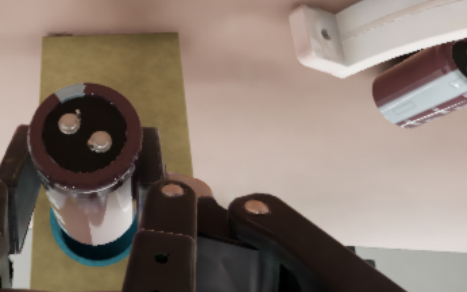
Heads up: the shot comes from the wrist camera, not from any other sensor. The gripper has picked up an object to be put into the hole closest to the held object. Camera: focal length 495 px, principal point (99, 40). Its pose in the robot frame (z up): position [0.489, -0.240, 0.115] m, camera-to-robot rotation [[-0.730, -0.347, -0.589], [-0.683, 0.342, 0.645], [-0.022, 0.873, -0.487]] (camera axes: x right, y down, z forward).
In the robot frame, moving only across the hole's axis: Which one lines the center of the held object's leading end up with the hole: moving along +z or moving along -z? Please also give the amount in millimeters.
+z, 1.9 mm
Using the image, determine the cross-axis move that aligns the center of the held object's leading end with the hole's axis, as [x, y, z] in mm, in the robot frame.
[-0.1, -0.1, 1.9]
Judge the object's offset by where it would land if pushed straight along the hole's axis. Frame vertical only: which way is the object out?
Toward the top
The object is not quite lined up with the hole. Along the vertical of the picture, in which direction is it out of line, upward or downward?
Upward
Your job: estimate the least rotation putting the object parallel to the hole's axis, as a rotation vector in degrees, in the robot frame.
[-4, -4, 0]
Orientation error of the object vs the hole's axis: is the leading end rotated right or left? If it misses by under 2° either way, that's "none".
none
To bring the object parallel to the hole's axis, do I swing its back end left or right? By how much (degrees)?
0°
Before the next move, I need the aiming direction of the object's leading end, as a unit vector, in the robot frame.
[-0.71, 0.70, 0.10]
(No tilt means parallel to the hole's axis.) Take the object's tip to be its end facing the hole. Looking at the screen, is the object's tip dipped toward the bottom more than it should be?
Yes
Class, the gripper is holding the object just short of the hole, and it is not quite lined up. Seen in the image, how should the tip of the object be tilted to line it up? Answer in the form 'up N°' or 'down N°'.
up 6°
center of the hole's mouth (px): (97, 213)
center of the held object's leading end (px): (95, 201)
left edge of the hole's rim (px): (54, 214)
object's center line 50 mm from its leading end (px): (87, 146)
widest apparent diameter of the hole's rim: 90 px
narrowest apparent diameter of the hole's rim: 86 px
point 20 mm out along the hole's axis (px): (94, 203)
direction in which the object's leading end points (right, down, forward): [0.04, 0.57, 0.82]
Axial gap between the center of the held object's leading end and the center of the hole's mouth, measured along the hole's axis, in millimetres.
Hard to tell from nearly end-on: about 9 to 30 mm. A side view would help.
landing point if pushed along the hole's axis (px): (97, 208)
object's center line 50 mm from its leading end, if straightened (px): (85, 164)
